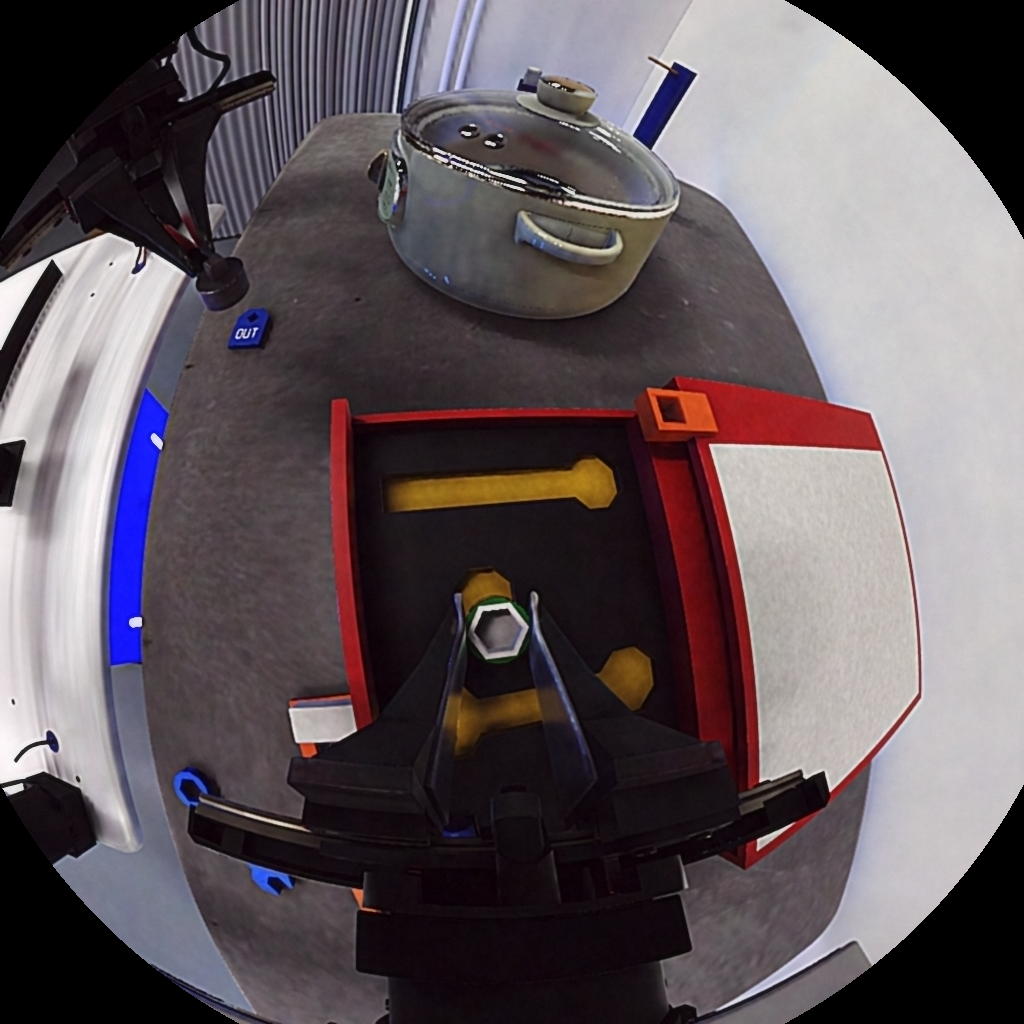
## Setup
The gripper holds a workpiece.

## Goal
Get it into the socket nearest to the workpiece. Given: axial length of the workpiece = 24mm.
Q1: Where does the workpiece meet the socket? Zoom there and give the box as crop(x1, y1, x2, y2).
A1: crop(360, 520, 560, 720)
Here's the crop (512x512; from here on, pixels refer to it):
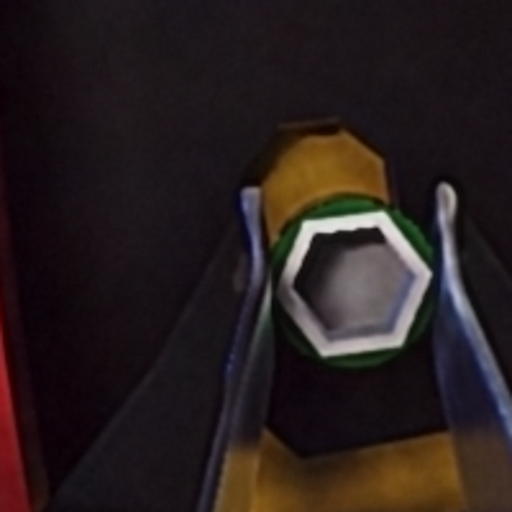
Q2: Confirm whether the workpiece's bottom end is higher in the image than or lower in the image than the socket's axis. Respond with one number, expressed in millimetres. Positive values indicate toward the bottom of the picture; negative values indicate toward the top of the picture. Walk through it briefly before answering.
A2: Leading end at [345, 265], socket at [321, 198]
Gap along the axis ≈ 5.7 mm
Pushed straight in, it lands at [338, 264]
Its miss has a component of 66.2 px toward the bottom of the picture
Scale that way ≈ 6.43 px/mm
Offset = 66.2 / 6.43 = 10.3 mm
Answer: +10.3
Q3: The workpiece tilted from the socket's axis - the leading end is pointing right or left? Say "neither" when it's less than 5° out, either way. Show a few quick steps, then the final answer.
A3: Leading end at [345, 265]
20 mm back along its center line: [351, 280]
If it were straight, that would be at [377, 266]
The difference has a component of 24.9 px left
At about 7.54 px/mm, that's 24.9 / 7.54 = 3.3 mm
Its back end leans asin(3.3 / 20) = 9° that way, so its leading end points right
Answer: right
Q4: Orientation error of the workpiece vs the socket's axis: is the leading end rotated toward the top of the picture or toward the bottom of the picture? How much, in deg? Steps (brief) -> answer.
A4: Leading end at [345, 265]
20 mm back along its center line: [351, 280]
If it were straight, that would be at [377, 266]
The difference has a component of 14.2 px toward the bottom of the picture
At about 7.62 px/mm, that's 14.2 / 7.62 = 1.9 mm
Its back end leans asin(1.9 / 20) = 5° that way, so its leading end points toward the top of the picture
Answer: up, 5°
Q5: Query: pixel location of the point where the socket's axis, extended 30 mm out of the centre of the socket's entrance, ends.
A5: [364, 186]
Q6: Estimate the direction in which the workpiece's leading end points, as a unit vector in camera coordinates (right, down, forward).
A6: [-0.08, 0.17, 0.98]
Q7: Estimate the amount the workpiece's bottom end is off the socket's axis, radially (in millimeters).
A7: 10.7 mm
